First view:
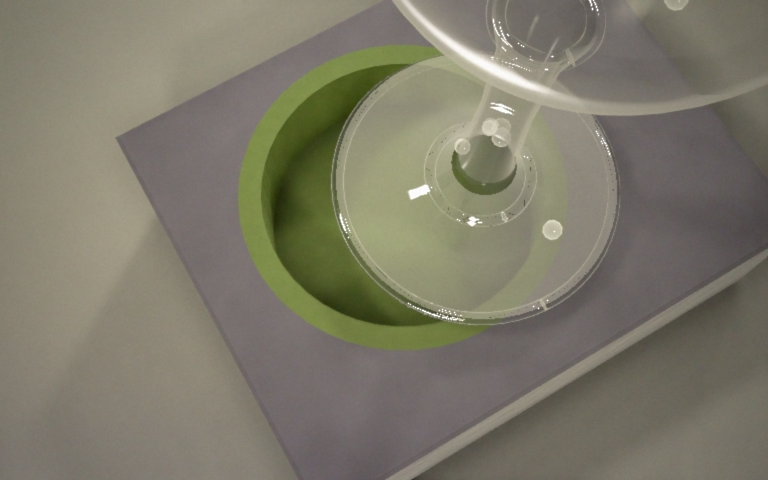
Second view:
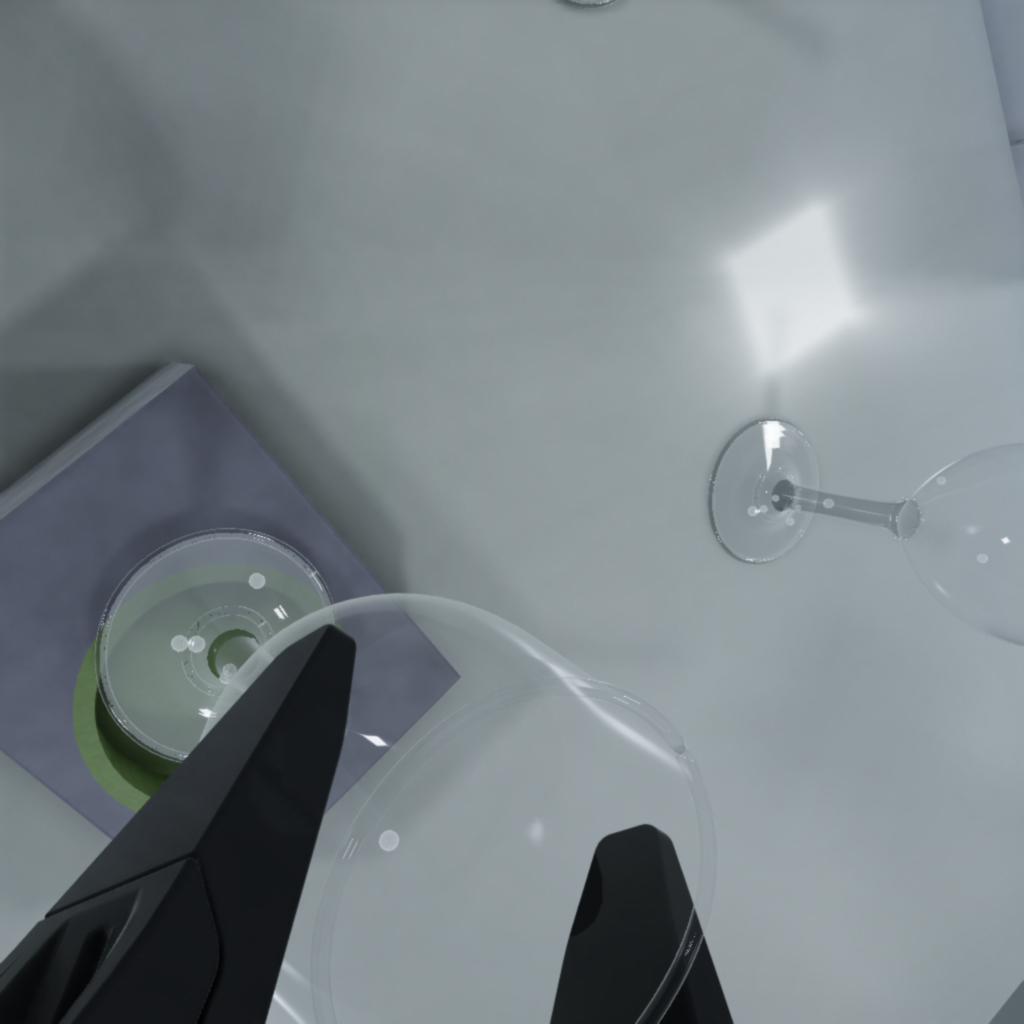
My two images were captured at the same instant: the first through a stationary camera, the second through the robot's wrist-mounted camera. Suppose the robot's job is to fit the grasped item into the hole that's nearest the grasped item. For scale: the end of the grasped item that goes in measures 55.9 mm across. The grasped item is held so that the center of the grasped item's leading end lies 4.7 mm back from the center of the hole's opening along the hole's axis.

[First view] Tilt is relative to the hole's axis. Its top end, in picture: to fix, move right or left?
left

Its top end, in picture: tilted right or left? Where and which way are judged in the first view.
right

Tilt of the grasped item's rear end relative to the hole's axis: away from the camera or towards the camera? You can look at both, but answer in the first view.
towards

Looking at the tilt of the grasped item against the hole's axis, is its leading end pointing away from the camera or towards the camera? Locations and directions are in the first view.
away
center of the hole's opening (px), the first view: [402, 188]
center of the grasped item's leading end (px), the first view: [476, 184]
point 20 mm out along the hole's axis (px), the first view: [402, 145]
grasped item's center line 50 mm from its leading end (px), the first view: [524, 65]
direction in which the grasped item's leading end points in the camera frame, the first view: [-0.04, 0.28, 0.96]
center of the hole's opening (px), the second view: [222, 695]
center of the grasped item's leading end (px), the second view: [221, 644]
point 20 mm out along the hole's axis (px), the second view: [241, 724]
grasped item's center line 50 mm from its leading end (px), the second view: [289, 701]
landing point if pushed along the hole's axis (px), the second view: [216, 639]
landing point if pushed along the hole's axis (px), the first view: [474, 193]

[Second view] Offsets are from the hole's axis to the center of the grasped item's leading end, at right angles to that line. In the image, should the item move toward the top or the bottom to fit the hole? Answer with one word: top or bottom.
bottom

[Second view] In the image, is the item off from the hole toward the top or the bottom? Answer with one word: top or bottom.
top
